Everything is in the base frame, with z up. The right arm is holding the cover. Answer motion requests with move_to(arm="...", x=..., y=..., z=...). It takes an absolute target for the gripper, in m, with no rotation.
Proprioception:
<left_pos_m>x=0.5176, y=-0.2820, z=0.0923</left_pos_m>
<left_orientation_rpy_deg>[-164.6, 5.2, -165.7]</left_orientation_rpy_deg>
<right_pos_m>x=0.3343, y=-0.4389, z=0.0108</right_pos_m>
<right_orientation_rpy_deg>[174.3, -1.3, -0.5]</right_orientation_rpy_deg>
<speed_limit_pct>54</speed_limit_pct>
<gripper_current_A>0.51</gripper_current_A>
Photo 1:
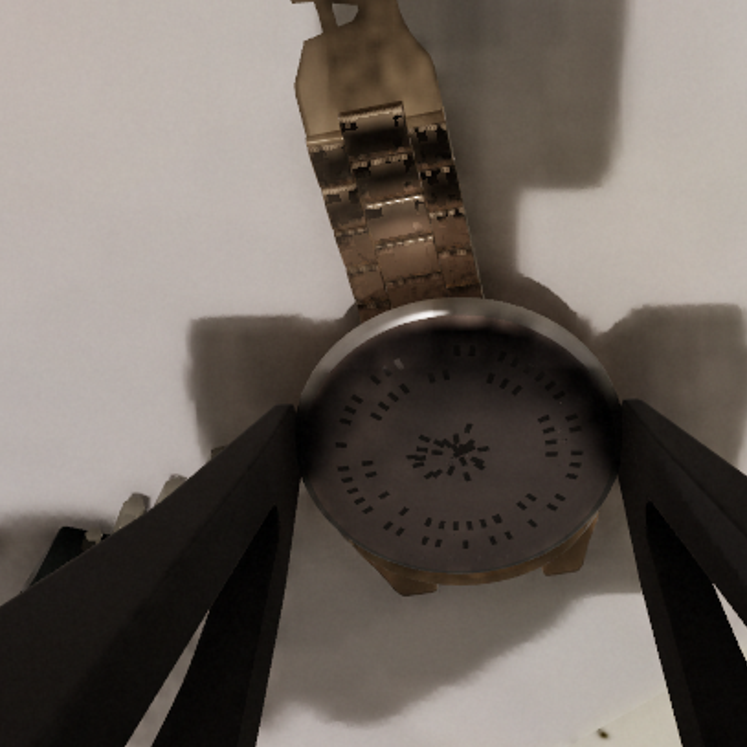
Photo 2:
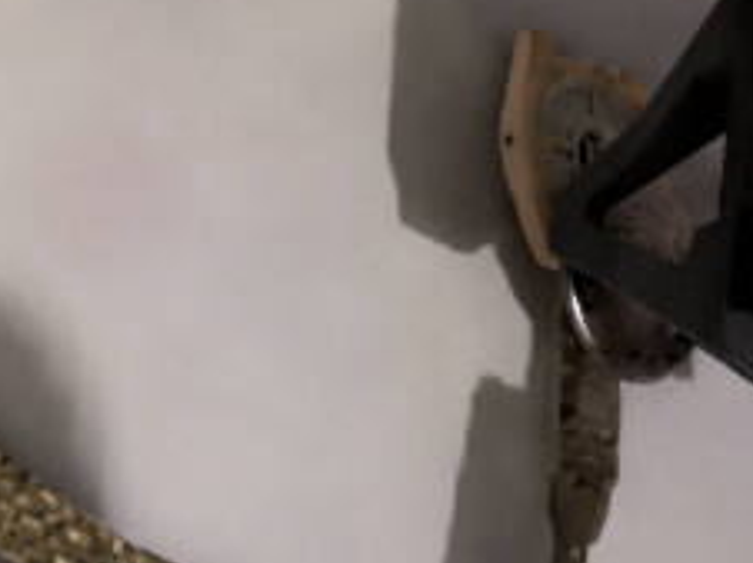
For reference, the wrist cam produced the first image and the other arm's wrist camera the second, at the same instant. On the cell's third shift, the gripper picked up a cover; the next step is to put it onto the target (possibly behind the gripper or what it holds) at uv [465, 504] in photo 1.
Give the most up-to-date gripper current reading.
0.51 A

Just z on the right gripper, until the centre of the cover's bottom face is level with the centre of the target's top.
move_to(arm="right", x=0.3343, y=-0.4389, z=0.0009)

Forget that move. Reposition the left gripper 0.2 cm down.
move_to(arm="left", x=0.5176, y=-0.2820, z=0.0903)
